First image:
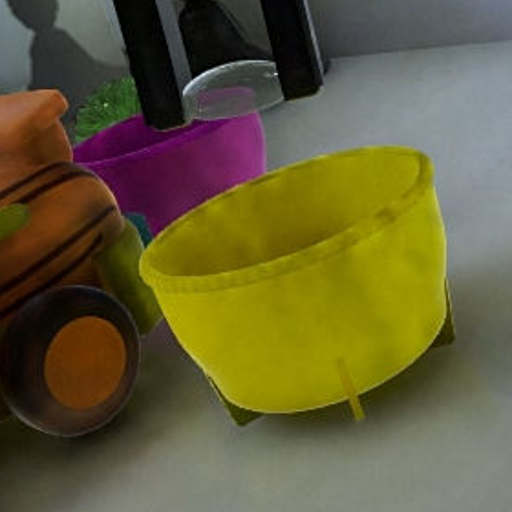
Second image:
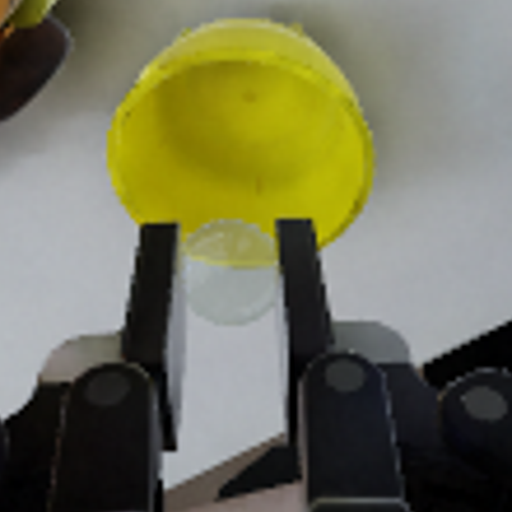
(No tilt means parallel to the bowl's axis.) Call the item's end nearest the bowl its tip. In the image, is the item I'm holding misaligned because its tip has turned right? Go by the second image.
No
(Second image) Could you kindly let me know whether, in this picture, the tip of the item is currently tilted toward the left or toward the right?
The tip is tilted toward the left.
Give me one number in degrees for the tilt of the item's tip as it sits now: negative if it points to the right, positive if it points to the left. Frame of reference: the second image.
+2°
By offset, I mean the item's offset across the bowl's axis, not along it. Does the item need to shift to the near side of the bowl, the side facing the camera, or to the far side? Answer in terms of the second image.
near
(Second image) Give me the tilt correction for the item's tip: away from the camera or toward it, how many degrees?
Toward the camera, 25°
